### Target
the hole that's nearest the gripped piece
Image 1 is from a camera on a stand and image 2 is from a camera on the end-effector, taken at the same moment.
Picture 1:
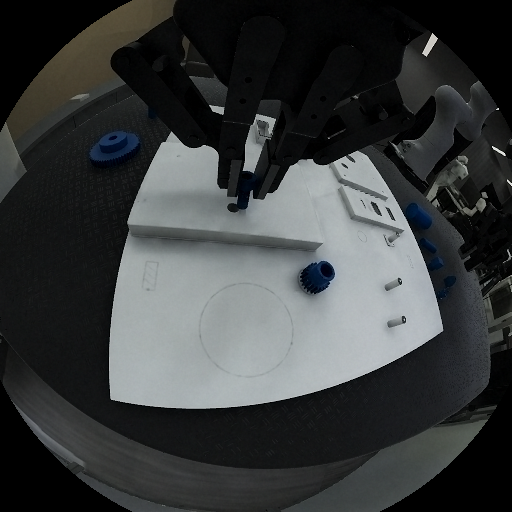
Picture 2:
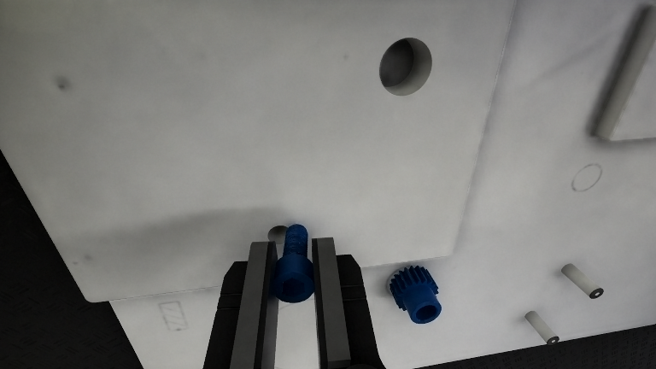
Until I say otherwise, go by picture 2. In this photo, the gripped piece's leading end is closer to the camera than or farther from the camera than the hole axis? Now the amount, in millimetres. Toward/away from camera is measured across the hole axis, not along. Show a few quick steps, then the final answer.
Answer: Picture 2: leading end at [297, 233], hole at [279, 235]
Picture 1: leading end at [242, 206], hole at [233, 207]
Let g be the gap along the axis, d the offset away from picture 2's camera, and s the offset to the right in picture 2
s ≈ 6.5 mm
In picture 2 it looks -0.4 mm out along the axis: 0.62 g + 0.79 d - 0.03 s = -0.4
In picture 1 it looks 3.0 mm out along the axis: 0.68 g - 0.71 d + 0.17 s = 3.0
Solving: g = 1.4 mm, d = -1.3 mm
Answer: 1.3 mm closer
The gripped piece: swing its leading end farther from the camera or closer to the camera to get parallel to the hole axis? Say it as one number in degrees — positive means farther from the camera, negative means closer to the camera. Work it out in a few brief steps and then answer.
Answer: If it were straight, the gripped piece would be seen about 38° from end-on
It's seen about 36° from end-on
Its rear end leans 38 - 36 = 2° closer to the camera, so its leading end points farther from the camera
Answer: -2
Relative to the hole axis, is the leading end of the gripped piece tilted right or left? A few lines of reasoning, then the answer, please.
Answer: Leading end at [297, 233]
20 mm back along its center line: [294, 270]
If it were straight, that would be at [302, 271]
The difference has a component of 7.4 px left
At about 3.13 px/mm, that's 7.4 / 3.13 = 2.4 mm
Its rear end leans asin(2.4 / 20) = 7° that way, so its leading end points right
Answer: Right
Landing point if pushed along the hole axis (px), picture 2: [296, 230]
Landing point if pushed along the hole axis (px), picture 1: [241, 207]
